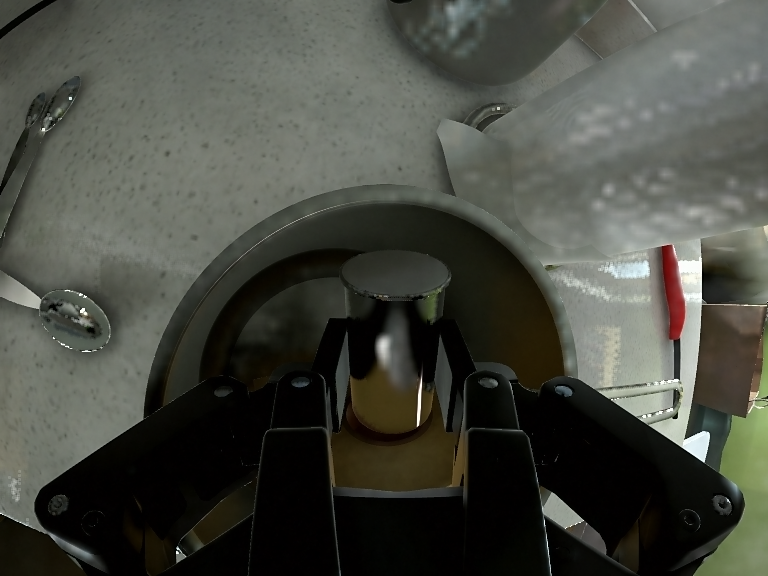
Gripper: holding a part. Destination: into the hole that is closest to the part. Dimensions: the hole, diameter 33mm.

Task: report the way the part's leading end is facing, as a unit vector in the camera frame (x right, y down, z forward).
[0.00, 0.89, 0.46]
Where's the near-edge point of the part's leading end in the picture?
(391, 435)
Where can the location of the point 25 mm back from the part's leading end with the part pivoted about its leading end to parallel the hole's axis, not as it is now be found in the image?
(392, 354)
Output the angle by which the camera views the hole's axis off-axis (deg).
47
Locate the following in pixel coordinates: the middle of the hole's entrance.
(386, 412)
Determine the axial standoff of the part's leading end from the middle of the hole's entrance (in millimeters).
3.5
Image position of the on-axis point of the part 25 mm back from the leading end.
(393, 357)
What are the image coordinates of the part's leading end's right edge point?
(431, 405)
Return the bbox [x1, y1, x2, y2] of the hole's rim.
[346, 387, 426, 441]
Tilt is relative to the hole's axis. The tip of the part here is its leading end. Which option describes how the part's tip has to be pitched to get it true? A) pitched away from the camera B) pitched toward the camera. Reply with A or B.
B
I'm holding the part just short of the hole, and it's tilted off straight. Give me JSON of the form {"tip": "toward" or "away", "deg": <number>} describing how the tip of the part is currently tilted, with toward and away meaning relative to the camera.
{"tip": "away", "deg": 4}
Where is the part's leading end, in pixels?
(391, 405)
